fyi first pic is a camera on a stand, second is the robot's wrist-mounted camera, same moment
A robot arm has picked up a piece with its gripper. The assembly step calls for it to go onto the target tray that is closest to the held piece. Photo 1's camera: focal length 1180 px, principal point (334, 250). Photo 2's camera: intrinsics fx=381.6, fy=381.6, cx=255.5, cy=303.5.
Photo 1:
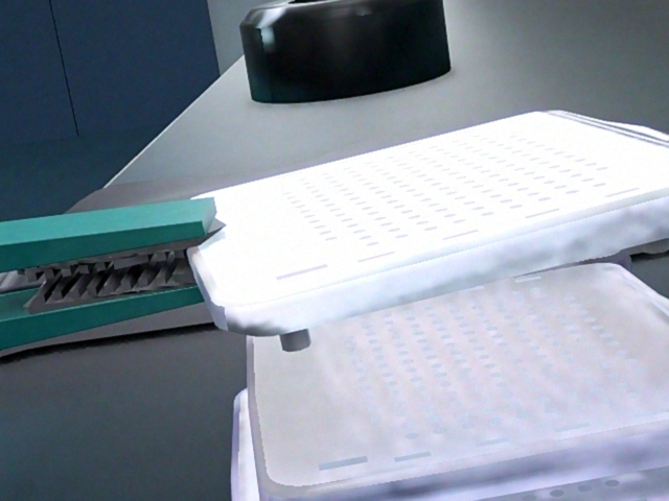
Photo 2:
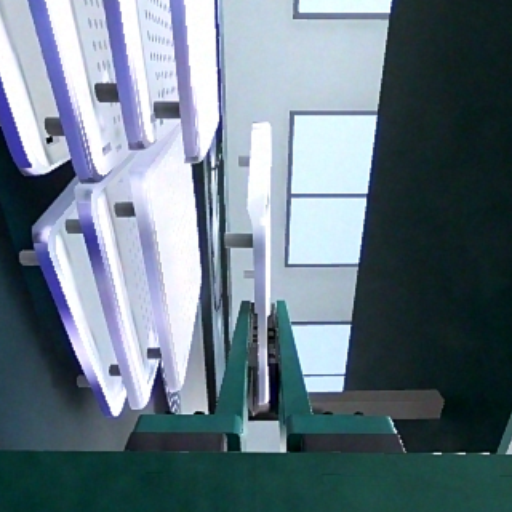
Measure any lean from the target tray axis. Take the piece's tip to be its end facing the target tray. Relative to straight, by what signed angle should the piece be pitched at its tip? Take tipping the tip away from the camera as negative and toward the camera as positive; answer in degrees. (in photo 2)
+3°
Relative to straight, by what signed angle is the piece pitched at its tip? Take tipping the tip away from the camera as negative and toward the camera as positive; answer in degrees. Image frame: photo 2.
-3°
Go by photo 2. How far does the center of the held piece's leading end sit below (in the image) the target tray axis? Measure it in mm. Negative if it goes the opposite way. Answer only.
7.2
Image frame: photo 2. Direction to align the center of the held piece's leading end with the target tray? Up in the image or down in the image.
up
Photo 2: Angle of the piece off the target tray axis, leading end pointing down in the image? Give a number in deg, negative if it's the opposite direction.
-1
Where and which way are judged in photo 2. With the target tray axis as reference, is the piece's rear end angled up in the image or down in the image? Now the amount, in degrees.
down, 1°
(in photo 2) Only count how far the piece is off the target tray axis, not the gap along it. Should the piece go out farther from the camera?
Yes
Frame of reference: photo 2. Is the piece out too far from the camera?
No
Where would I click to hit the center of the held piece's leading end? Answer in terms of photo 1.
(429, 255)
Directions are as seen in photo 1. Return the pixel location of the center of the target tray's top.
(477, 355)
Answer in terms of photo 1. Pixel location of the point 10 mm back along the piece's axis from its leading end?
(422, 217)
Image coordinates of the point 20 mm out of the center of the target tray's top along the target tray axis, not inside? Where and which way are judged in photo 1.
(468, 282)
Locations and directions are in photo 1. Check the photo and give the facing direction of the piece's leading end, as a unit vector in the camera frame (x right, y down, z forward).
[0.21, 0.94, 0.26]
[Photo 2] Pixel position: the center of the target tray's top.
(184, 249)
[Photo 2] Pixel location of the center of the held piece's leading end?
(237, 261)
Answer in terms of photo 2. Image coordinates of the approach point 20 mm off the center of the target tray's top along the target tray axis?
(220, 249)
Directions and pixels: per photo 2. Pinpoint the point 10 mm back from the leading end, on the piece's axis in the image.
(255, 262)
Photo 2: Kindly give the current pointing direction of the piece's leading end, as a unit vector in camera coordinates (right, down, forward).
[-1.00, -0.01, 0.04]
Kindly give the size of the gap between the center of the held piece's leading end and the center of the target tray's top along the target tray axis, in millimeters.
30.0 mm
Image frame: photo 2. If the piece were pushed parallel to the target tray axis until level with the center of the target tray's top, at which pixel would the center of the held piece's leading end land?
(183, 262)
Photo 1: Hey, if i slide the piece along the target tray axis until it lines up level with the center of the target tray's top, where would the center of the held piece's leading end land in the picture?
(444, 366)
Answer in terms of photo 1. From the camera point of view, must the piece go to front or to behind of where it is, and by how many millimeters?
To behind, 4.6 mm
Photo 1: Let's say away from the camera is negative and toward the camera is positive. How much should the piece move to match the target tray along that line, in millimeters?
-4.6 mm
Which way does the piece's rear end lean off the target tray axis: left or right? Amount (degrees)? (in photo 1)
left, 3°
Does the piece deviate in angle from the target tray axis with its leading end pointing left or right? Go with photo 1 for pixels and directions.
right
